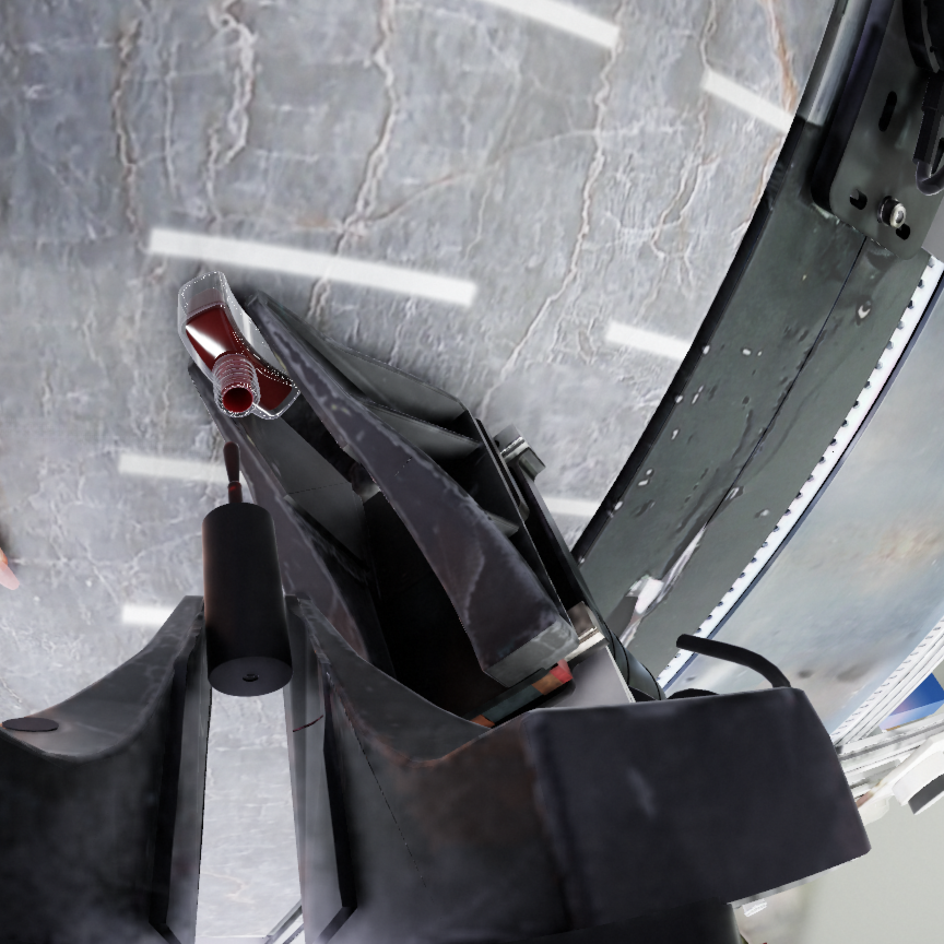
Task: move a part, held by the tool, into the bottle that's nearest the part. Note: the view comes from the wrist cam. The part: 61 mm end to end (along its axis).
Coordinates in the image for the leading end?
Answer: (230, 446)

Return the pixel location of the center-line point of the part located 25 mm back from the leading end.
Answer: (237, 526)

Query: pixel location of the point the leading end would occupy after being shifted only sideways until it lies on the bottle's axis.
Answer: (241, 445)

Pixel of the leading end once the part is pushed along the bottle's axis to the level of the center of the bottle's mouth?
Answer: (228, 400)

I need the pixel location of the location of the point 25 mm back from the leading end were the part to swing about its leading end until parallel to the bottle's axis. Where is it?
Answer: (235, 518)

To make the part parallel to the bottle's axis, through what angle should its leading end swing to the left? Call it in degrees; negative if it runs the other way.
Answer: 0

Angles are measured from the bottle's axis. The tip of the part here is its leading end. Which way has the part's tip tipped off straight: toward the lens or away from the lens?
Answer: Toward the lens, by 6°.

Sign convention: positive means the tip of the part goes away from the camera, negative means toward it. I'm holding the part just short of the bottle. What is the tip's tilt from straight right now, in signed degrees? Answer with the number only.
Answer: -6
